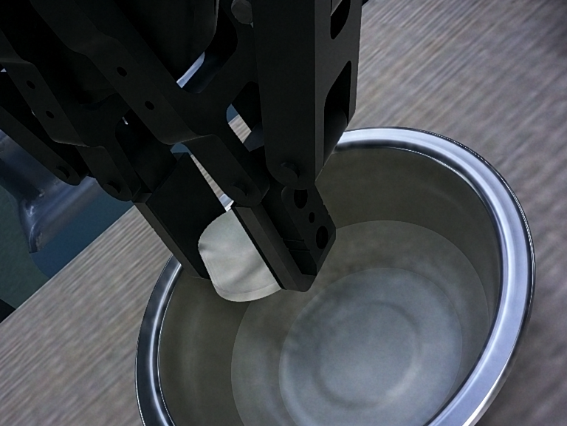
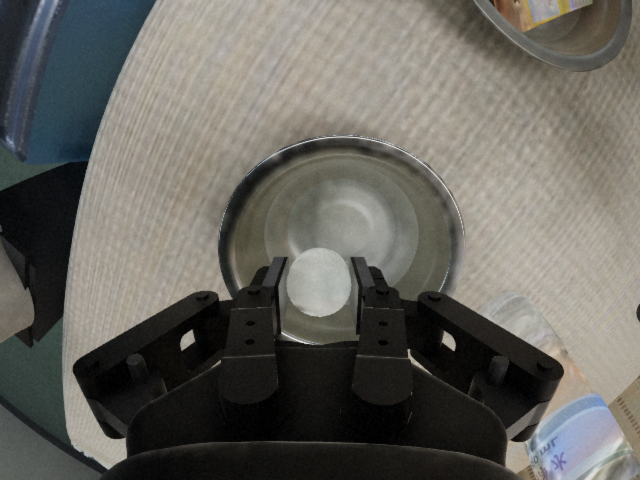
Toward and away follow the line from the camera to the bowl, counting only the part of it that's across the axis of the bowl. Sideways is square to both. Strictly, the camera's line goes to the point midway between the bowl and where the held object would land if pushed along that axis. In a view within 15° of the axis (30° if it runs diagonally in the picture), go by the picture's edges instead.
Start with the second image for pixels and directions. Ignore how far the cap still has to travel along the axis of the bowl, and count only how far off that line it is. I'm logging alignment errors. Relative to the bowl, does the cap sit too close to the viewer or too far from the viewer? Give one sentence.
It sits too far from the viewer.

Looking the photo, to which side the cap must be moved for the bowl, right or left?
Right

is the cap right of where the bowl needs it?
no

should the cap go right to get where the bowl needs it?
yes

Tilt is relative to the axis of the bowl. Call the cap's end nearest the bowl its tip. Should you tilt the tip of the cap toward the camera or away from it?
toward

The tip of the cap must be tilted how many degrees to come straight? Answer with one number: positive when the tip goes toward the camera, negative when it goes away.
+18°

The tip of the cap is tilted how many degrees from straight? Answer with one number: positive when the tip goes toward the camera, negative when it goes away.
-18°
